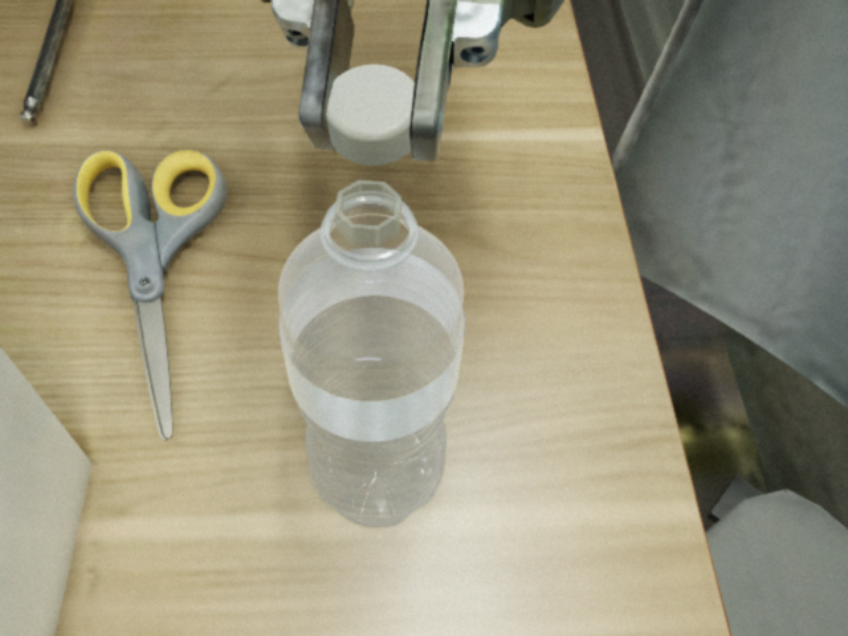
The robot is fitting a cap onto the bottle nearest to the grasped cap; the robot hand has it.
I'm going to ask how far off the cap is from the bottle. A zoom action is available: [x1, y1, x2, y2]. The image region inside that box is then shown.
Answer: [250, 80, 450, 280]
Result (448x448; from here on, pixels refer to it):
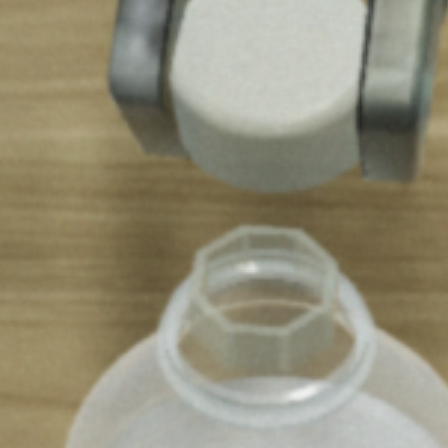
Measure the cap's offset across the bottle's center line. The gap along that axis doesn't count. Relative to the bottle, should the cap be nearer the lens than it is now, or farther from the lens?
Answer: Nearer
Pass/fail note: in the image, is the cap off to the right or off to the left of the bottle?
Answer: Off to the right
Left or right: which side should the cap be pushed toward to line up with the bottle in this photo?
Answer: left
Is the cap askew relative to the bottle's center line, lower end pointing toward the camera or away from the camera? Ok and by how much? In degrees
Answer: away, 8°
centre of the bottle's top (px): (263, 278)
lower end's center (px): (278, 107)
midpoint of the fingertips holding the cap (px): (267, 141)
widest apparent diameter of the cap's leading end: 209 px
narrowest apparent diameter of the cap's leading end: 164 px
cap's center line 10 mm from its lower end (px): (272, 50)
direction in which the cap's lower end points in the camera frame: [0.02, 0.43, 0.90]
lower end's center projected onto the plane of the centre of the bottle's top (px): (281, 245)
